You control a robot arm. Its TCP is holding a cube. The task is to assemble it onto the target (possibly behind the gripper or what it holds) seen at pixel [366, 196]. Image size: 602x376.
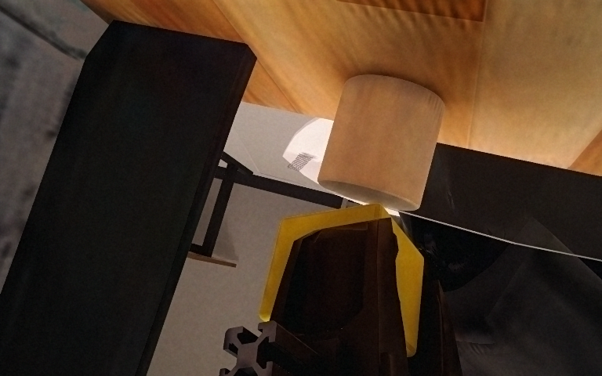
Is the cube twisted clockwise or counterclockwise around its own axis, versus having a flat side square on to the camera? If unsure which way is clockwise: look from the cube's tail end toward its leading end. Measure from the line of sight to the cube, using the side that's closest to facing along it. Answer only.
Counterclockwise
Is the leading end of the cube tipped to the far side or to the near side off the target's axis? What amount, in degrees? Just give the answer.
25° to the far side
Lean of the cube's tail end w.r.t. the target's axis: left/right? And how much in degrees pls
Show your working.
Leading end at [353, 236]
10 mm back along its center line: [348, 269]
If it were straight, that would be at [343, 272]
The difference has a component of 4.0 px right
At about 3.8 px/mm, that's 4.0 / 3.8 = 1.1 mm
Its tail end leans asin(1.1 / 10) = 6° that way, so its leading end points left
Answer: 6° right
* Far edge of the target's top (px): [364, 203]
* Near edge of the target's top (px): [369, 188]
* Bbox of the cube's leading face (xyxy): [279, 199, 425, 266]
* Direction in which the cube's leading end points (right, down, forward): [0.18, -0.82, 0.54]
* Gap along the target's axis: 11.6 mm
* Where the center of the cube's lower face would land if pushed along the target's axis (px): [364, 196]
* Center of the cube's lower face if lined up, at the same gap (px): [355, 237]
